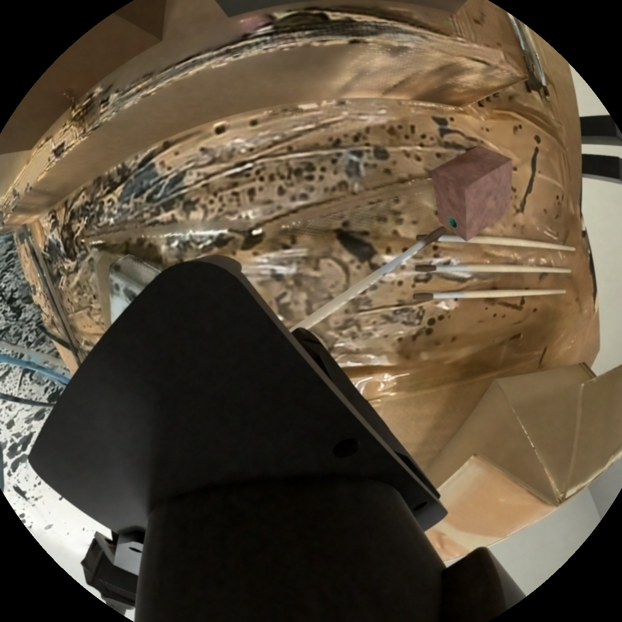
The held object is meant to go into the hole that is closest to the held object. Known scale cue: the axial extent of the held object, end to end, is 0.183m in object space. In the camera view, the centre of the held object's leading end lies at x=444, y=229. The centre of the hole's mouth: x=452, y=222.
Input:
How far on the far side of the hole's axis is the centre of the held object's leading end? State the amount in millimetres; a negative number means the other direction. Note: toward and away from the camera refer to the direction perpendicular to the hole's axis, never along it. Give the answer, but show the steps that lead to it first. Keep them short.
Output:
Leading end at x=444, y=229, hole at x=452, y=222
Gap along the axis ≈ 12.7 mm
Pushed straight in, it lands at x=459, y=218
Its miss has a component of 7.7 px to the near side
Scale that way ≈ 0.87 px/mm
Offset = 7.7 / 0.87 = 8.9 mm
Final answer: -8.9
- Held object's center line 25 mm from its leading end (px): x=410, y=252
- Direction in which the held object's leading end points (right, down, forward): [0.82, -0.56, -0.12]
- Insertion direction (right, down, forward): [0.83, -0.55, -0.13]
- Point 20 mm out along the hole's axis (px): x=428, y=238
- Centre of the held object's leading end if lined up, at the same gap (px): x=437, y=232
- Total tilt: 1 degree
